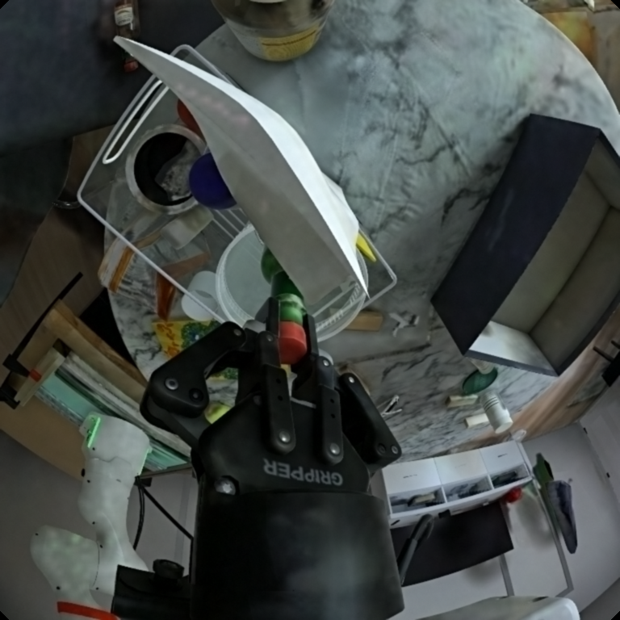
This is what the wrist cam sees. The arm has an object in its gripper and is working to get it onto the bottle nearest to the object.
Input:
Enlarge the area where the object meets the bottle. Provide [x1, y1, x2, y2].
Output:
[230, 290, 330, 390]
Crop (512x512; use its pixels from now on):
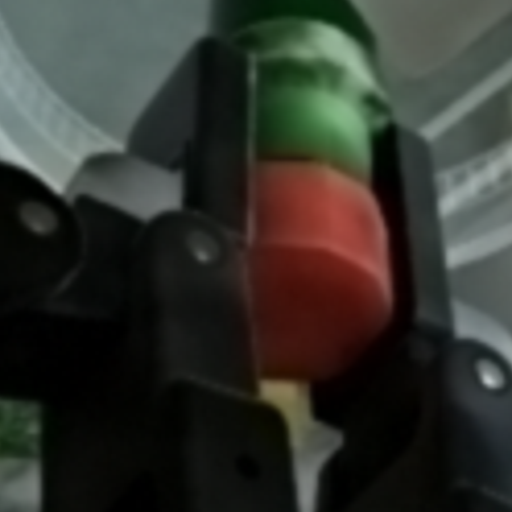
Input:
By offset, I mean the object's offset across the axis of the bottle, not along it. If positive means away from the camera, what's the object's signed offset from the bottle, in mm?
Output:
-1.6 mm
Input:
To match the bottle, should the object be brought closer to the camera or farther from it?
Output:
Farther
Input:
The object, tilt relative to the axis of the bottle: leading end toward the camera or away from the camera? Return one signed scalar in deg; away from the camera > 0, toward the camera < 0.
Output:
0
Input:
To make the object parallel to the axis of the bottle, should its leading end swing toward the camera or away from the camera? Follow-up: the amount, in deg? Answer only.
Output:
0°
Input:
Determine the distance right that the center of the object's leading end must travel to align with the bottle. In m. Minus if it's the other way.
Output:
0.0003
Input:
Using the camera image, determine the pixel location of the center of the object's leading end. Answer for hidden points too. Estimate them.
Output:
(287, 231)
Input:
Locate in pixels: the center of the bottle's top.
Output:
(289, 219)
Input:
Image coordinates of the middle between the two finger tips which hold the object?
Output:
(278, 135)
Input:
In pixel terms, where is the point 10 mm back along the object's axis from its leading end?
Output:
(288, 290)
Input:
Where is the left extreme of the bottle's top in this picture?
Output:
(206, 219)
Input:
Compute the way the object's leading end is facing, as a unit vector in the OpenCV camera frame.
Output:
[-0.07, -0.61, 0.79]
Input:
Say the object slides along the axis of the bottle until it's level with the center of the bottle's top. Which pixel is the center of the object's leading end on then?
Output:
(287, 209)
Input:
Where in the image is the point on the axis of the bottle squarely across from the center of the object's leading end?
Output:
(289, 241)
